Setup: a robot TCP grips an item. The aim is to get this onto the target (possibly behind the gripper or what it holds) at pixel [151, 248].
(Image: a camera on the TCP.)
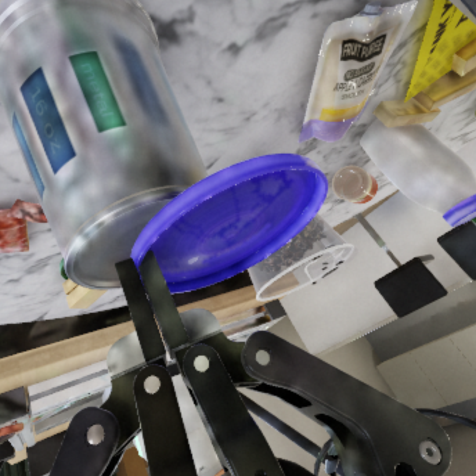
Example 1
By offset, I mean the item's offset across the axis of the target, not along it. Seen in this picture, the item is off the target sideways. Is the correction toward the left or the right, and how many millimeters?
Toward the left, 32 mm

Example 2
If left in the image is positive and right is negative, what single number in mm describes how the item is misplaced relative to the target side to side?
-32 mm

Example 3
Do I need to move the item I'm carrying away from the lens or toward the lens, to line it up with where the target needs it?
I need to move it toward the lens.

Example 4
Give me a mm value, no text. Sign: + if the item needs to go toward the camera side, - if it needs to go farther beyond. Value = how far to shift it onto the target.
13

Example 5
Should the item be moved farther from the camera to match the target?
No
